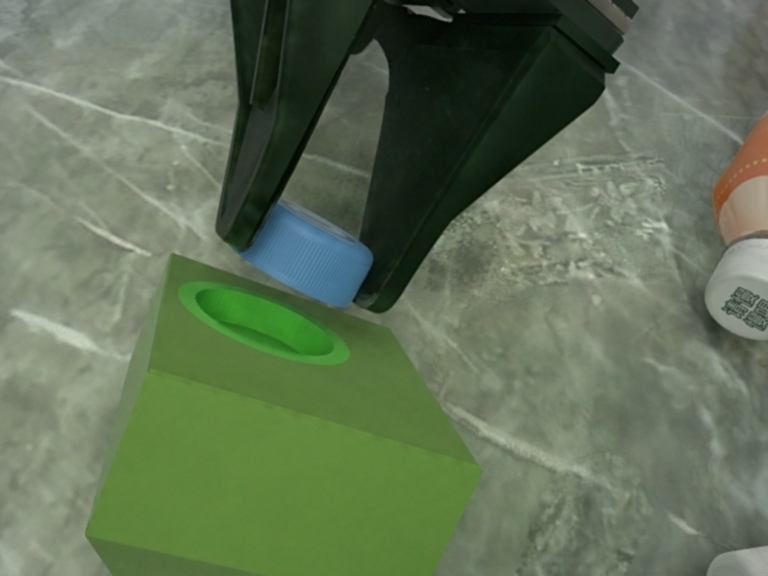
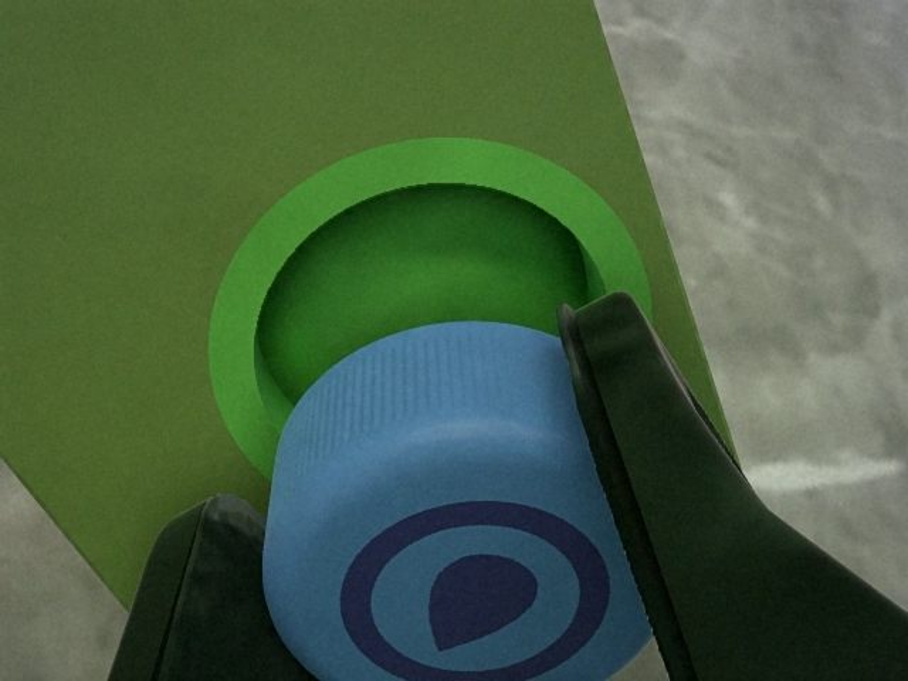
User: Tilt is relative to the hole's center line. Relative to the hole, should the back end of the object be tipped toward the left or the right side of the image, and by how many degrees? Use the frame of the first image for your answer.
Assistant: Toward the left side, 7 degrees
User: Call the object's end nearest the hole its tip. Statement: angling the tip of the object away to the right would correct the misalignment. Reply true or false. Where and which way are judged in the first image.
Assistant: true
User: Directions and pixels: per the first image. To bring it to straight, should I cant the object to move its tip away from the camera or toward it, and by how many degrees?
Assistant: Tip away from the camera, 3°
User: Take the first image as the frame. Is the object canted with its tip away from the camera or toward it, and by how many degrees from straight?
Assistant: Tip toward the camera, 3°
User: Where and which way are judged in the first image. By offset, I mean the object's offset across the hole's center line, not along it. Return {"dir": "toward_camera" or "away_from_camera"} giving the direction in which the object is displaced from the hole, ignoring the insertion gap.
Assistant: {"dir": "away_from_camera"}
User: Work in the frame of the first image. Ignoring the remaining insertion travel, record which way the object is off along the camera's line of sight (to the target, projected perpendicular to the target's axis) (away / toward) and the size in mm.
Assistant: Away, 6.5 mm
